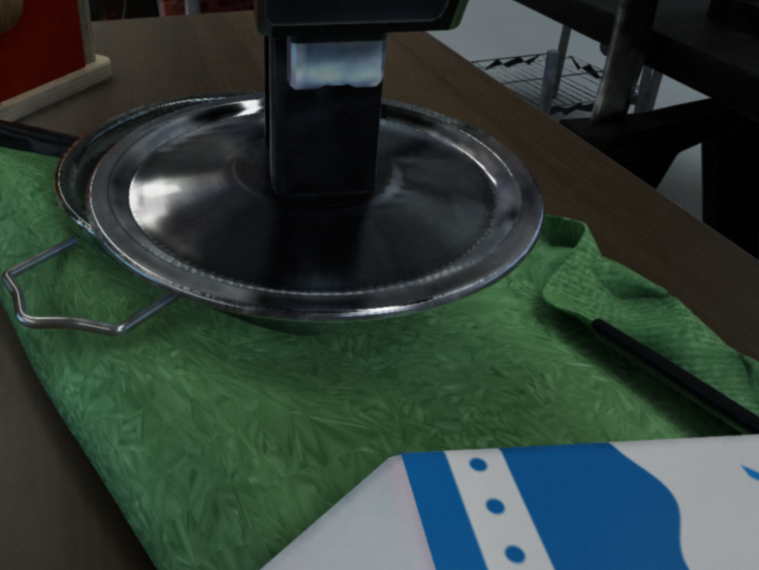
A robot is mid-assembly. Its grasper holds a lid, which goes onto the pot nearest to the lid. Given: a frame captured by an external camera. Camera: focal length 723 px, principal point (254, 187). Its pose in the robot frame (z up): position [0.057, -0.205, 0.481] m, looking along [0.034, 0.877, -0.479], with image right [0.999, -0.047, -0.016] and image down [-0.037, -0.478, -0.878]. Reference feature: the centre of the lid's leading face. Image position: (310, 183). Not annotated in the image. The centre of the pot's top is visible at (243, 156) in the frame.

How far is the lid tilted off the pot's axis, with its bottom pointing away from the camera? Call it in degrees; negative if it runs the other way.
1
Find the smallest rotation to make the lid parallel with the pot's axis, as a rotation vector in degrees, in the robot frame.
[-1, 0, 0]
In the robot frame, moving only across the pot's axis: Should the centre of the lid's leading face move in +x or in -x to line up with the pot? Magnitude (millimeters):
14.3 mm -x
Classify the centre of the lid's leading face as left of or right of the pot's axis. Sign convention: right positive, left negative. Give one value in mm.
16.3
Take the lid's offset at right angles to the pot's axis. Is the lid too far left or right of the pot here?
right
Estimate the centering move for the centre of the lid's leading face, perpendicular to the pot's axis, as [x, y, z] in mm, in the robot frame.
[-14.3, 28.3, 0.0]
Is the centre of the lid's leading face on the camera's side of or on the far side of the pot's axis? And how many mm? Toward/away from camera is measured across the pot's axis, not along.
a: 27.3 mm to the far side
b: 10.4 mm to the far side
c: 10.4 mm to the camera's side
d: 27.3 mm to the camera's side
d
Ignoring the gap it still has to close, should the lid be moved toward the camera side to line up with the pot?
No
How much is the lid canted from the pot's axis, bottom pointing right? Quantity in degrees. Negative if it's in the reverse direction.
0
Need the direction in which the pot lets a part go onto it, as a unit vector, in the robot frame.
[0.00, 0.00, -1.00]
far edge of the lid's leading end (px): (302, 99)
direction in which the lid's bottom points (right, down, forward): [0.01, 0.87, 0.49]
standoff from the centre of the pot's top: 6.6 mm
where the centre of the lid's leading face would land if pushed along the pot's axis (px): (309, 208)
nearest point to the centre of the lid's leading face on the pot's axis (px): (242, 133)
